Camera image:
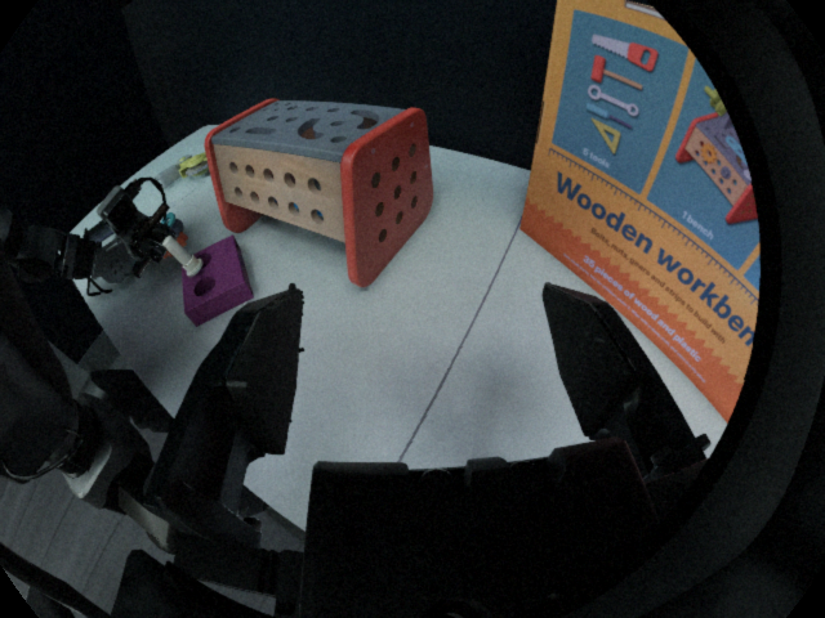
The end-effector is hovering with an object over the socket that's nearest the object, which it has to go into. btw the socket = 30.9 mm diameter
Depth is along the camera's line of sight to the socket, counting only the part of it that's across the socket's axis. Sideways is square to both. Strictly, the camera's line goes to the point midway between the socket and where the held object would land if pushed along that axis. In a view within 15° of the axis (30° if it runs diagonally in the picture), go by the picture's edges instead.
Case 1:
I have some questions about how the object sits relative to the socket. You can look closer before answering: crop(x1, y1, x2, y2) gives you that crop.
crop(120, 210, 250, 340)
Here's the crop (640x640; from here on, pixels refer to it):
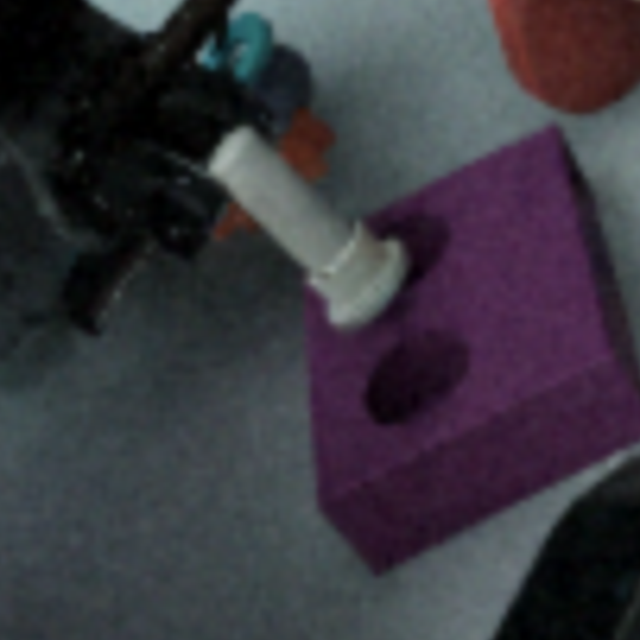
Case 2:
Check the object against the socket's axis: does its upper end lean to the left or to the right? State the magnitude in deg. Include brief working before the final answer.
Bottom at (376, 293)
50 mm back along its center line: (248, 168)
If it were straight, that would be at (287, 151)
The difference has a component of 43.2 px to the left
At about 4.03 px/mm, that's 43.2 / 4.03 = 10.7 mm
Its upper end leans asin(10.7 / 50) = 12° that way, so its bottom points to the right
So: Left, 12°
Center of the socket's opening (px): (401, 253)
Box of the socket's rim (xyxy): [353, 212, 451, 296]
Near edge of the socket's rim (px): (419, 280)
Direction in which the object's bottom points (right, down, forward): [0.31, 0.54, 0.78]
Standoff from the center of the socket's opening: 3.0 mm
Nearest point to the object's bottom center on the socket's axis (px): (396, 245)
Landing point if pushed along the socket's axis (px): (381, 301)
